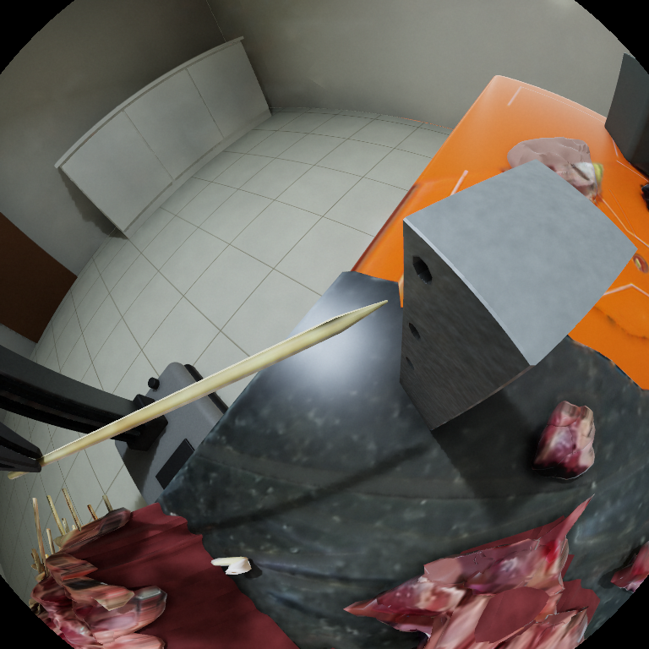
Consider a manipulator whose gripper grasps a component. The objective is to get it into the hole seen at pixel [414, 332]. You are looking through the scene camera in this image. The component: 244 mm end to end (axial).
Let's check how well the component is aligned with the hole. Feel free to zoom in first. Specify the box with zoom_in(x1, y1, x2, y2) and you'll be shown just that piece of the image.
zoom_in(320, 270, 460, 410)
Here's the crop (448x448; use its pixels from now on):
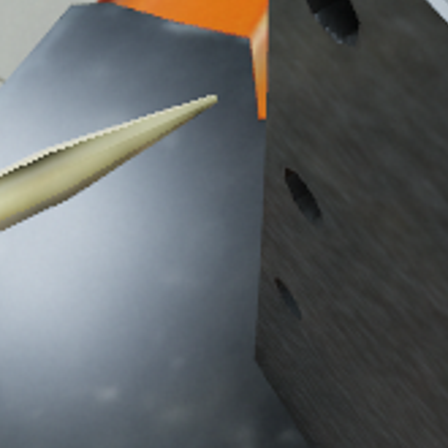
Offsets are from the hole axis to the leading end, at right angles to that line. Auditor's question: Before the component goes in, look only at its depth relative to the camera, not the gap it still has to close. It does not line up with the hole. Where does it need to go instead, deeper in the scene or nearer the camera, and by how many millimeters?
Nearer the camera, 5 mm
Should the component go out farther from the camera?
No
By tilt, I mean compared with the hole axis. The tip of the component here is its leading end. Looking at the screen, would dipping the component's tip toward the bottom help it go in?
No
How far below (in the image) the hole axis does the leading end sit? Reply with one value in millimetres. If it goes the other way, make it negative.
-12
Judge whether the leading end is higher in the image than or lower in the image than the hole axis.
higher
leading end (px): (216, 98)
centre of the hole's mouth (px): (303, 198)
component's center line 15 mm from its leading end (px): (67, 169)
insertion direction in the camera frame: [0.87, -0.50, 0.01]
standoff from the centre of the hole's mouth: 1 mm
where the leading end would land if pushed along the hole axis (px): (225, 92)
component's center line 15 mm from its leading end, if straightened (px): (73, 180)
